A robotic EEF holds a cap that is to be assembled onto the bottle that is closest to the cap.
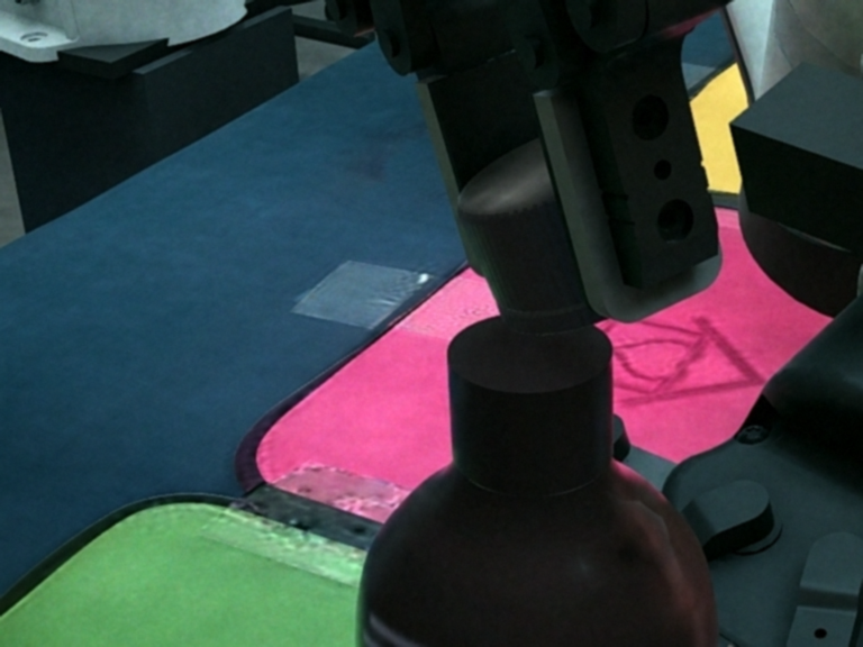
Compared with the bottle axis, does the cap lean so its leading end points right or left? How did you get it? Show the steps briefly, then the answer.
Leading end at x=596, y=285
20 mm back along its center line: x=551, y=179
If it were straight, that would be at x=594, y=173
The difference has a component of 43.7 px left
At about 6.28 px/mm, that's 43.7 / 6.28 = 7.0 mm
Its upper end leans asin(7.0 / 20) = 20° that way, so its leading end points right
Final answer: Right
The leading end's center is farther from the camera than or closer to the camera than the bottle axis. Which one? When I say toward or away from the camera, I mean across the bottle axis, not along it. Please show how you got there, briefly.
Leading end at x=596, y=285, bottle at x=529, y=349
Gap along the axis ≈ 10.5 mm
Pushed straight on, it lands at x=597, y=340
Its miss has a component of 7.6 px farther from the camera
Scale that way ≈ 2.94 px/mm
Offset = 7.6 / 2.94 = 2.6 mm
Final answer: Farther
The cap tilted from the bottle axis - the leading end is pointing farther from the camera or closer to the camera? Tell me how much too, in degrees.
Closer, 4°
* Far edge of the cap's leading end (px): x=596, y=247
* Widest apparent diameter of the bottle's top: 166 px
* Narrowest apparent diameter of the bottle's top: 82 px
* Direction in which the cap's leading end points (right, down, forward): [0.40, 0.84, 0.36]
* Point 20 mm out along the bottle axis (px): x=525, y=242
